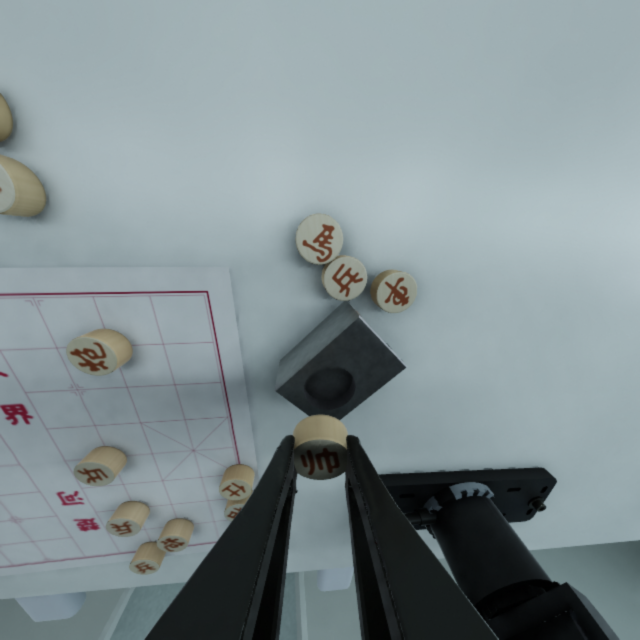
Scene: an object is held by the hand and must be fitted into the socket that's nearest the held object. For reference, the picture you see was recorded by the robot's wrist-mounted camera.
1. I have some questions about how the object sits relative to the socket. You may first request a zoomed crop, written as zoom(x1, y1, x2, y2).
zoom(260, 340, 420, 500)
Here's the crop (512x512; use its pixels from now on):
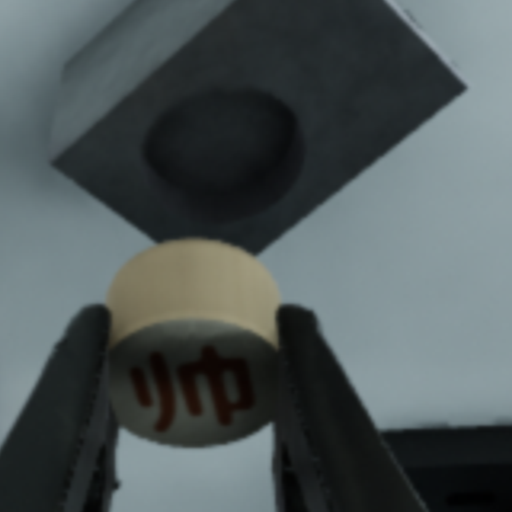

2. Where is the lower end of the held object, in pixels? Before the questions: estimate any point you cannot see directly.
(193, 299)

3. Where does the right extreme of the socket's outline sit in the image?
(305, 143)

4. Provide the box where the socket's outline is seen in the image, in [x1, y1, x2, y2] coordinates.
[140, 84, 305, 223]

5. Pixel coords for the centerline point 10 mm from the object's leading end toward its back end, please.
(193, 369)

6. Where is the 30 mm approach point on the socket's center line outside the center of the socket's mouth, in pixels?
(254, 305)

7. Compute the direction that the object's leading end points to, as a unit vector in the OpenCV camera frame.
[0.00, -0.38, 0.92]

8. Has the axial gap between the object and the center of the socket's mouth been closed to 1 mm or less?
No

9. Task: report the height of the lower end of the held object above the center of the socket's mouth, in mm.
23.9

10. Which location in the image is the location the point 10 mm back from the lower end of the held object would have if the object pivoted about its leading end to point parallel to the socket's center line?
(200, 366)

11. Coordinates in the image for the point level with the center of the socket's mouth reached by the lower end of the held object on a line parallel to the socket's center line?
(180, 183)

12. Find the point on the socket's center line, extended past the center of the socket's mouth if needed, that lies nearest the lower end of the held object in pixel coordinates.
(246, 268)

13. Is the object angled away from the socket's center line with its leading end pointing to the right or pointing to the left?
Right

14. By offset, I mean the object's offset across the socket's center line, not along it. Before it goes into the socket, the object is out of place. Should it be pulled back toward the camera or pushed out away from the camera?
Pulled back

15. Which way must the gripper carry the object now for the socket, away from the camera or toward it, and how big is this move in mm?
Toward the camera, 4.2 mm.

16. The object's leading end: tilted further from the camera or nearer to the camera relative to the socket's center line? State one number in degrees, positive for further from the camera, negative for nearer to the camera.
-2

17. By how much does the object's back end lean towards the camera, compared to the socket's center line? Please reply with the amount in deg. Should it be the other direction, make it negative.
-2

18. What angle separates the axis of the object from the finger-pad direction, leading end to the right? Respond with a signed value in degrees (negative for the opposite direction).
0
